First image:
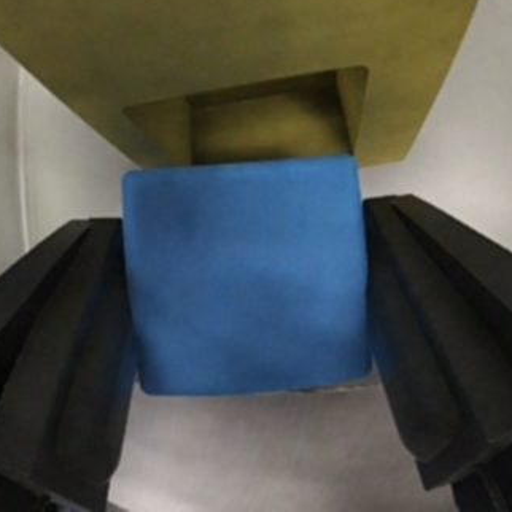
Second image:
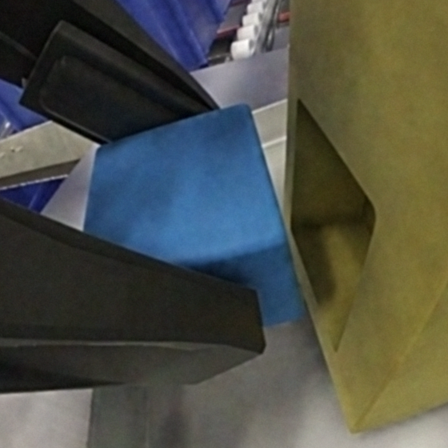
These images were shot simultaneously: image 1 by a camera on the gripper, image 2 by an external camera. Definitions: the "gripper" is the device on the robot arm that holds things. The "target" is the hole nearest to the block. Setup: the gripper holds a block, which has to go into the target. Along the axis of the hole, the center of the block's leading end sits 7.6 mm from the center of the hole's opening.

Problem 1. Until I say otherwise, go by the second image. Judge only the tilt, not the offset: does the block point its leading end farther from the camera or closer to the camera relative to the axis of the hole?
Closer

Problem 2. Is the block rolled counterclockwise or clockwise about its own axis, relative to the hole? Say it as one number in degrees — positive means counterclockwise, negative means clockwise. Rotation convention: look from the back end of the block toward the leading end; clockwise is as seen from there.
-11.1

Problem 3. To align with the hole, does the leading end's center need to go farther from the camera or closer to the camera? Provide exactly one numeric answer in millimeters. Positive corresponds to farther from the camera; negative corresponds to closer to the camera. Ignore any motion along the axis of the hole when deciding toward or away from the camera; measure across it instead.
-3.1

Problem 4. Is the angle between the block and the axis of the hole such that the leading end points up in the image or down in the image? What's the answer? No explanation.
Up

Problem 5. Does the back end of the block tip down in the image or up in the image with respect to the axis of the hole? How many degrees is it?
Down, 7.9°

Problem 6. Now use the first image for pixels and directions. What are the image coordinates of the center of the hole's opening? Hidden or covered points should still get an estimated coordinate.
(258, 138)

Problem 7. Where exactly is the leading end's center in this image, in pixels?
(239, 175)

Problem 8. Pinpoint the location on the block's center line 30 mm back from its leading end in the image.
(251, 324)

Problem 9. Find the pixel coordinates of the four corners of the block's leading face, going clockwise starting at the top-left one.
(118, 169), (358, 151), (313, 178), (164, 189)

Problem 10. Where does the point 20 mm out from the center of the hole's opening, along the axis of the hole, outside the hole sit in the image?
(268, 234)

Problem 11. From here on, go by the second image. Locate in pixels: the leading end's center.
(279, 212)

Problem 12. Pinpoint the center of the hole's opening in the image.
(318, 223)

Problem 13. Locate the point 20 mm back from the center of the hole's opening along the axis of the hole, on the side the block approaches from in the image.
(225, 235)

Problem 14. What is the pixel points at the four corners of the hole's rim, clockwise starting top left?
(297, 95), (377, 212), (335, 355), (289, 228)

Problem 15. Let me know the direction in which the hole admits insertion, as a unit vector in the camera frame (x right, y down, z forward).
[0.99, -0.11, 0.12]

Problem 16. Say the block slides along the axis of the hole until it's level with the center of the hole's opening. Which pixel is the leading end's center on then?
(312, 207)

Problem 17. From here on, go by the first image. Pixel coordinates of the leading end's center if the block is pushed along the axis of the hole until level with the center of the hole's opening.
(236, 140)
